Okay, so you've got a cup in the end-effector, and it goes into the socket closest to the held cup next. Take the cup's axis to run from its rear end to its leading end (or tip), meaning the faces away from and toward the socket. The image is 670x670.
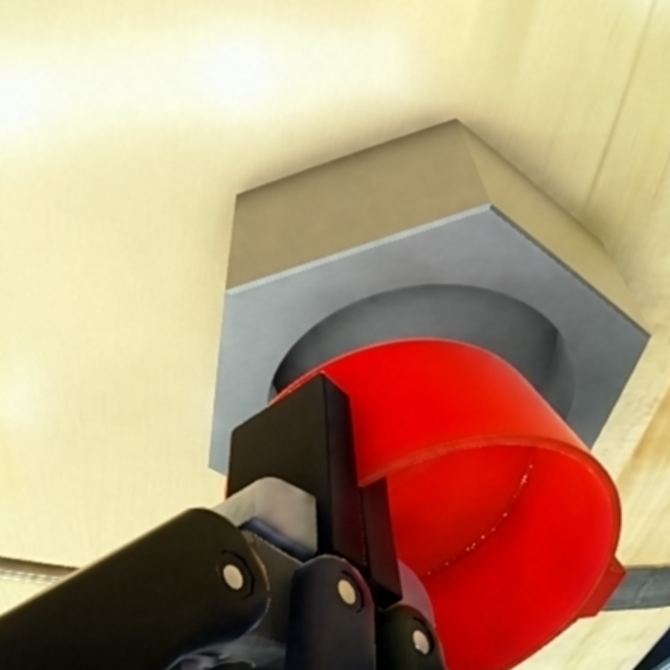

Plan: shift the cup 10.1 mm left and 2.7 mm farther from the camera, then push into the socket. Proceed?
No. That move goes the wrong way. Swing the cup's rear end 14° left and 7° farther from the camera, pivoting on its leading end. Move the cup 10.1 mm right and 2.7 mm farther from the camera. Then slide it straight in.
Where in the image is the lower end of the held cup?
(387, 476)
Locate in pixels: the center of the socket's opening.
(424, 409)
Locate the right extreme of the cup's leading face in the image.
(535, 428)
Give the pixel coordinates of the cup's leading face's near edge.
(359, 344)
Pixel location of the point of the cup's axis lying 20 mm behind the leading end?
(418, 541)
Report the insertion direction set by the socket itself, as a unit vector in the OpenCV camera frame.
[-0.03, -0.60, 0.80]
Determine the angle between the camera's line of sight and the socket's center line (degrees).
47
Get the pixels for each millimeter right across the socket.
4.3
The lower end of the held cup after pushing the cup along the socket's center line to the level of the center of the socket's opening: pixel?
(379, 407)
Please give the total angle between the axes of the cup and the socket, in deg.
15
